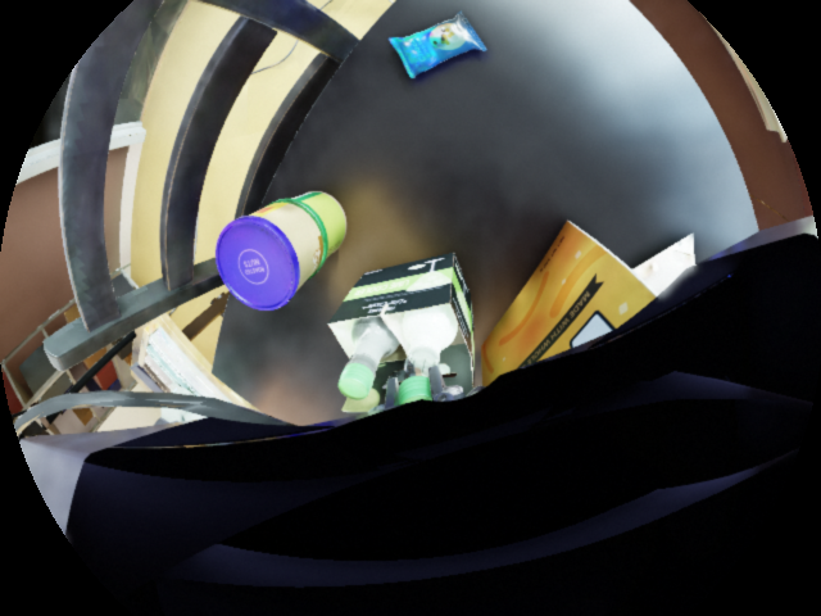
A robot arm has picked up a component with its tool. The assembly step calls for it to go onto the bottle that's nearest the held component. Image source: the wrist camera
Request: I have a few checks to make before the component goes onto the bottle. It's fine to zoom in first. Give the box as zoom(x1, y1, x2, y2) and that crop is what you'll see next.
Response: zoom(350, 330, 480, 460)
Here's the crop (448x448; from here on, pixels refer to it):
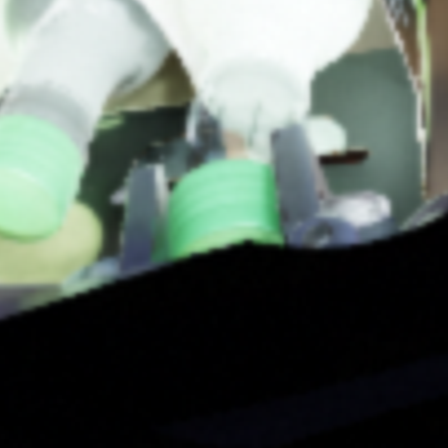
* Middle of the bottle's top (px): (237, 180)
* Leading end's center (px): (232, 200)
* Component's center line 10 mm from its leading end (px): (236, 238)
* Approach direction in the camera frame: [0.17, -0.51, 0.84]
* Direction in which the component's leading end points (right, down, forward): [-0.05, -0.52, 0.86]
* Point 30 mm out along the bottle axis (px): (212, 298)
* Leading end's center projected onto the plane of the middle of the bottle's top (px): (235, 189)
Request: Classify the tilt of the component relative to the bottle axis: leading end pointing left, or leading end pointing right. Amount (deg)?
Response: Left, 12°
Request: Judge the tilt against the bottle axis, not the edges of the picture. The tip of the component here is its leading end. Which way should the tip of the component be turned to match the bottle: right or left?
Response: Right
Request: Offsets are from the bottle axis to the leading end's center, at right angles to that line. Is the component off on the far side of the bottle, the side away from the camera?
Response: Yes
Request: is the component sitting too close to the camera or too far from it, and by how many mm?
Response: too far from the camera, 3 mm
